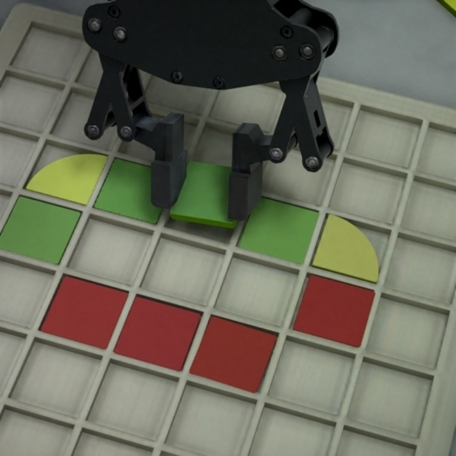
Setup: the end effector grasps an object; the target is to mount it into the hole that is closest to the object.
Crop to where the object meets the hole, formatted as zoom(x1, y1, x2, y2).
zoom(90, 130, 280, 320)
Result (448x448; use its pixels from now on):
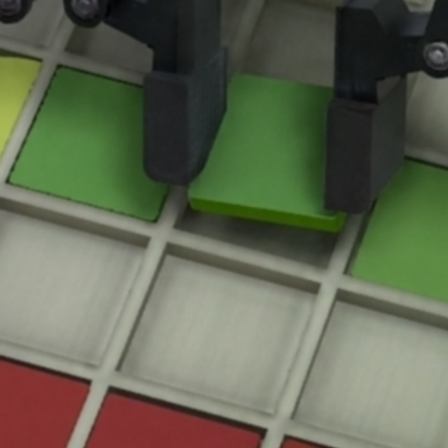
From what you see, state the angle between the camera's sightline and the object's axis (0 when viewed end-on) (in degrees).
38°
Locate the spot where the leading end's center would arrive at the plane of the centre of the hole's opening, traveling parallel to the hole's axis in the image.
(285, 190)
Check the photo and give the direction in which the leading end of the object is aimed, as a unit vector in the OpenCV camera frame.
[0.15, 0.58, 0.80]
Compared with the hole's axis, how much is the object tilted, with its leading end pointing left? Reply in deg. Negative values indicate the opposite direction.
-11
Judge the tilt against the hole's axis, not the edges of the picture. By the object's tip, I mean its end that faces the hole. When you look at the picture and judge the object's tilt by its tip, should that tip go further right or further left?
The tip should go further left.
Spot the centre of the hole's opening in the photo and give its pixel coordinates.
(273, 186)
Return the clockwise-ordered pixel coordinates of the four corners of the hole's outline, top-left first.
(221, 106), (373, 145), (327, 270), (171, 228)
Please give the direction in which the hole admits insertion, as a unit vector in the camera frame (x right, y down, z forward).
[-0.04, 0.58, 0.81]
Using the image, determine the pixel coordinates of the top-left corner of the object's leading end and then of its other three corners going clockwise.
(236, 85), (383, 107), (339, 232), (189, 208)
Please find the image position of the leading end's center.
(287, 157)
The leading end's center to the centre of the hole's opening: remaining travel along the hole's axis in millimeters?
9 mm
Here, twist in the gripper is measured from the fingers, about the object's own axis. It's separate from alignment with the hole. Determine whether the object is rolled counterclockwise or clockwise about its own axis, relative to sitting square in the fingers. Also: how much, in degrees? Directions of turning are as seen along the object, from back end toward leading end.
0°
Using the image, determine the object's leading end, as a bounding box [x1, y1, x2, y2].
[189, 85, 383, 232]
